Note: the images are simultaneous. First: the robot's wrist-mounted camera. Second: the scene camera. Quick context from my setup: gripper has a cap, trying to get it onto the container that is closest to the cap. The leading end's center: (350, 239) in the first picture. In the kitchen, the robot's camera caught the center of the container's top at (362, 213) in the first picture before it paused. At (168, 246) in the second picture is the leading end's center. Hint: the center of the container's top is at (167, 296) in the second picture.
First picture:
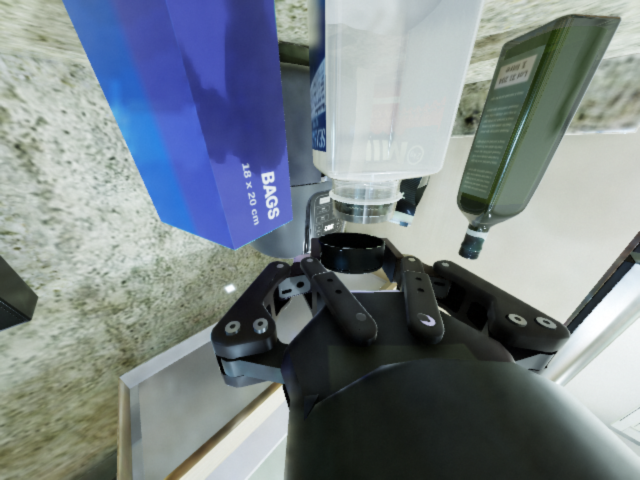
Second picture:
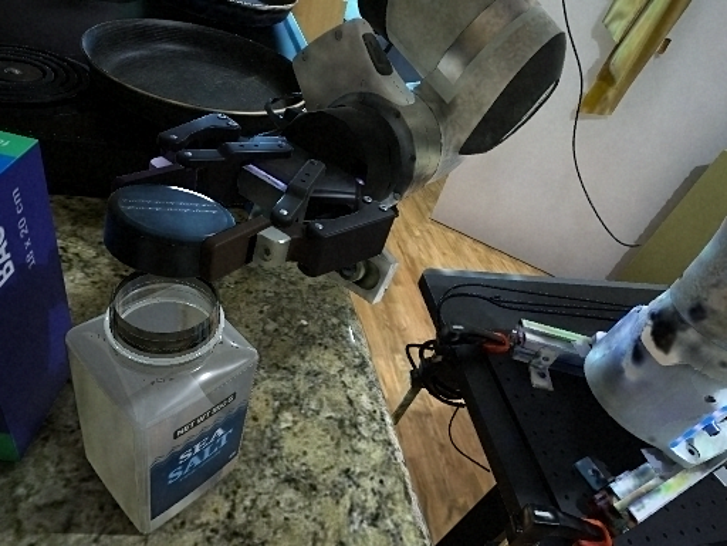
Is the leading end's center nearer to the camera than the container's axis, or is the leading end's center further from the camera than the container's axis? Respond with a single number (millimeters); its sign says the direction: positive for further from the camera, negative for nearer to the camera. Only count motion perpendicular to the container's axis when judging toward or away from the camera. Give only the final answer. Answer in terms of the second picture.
14
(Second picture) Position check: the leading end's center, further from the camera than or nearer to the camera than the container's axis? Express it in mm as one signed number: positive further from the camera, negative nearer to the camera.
14
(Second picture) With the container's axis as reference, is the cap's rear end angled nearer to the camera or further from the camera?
Further
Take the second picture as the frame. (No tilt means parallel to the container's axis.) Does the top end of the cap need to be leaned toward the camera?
Yes
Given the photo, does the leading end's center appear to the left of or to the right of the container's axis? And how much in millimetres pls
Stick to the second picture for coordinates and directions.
0 mm
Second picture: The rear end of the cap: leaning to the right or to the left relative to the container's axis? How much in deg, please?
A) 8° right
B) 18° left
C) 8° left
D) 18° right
A
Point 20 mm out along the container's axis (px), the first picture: (360, 234)
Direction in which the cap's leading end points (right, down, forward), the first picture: [0.01, -0.97, -0.26]
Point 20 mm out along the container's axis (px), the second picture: (167, 265)
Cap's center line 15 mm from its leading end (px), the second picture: (173, 218)
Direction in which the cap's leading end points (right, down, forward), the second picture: [-0.34, 0.83, 0.44]
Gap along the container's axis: 20 mm
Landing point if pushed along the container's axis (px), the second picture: (167, 276)
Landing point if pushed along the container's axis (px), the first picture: (351, 217)
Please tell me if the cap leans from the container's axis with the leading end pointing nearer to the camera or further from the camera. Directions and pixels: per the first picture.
Further
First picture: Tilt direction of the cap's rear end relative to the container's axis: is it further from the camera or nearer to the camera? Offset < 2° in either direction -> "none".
Nearer
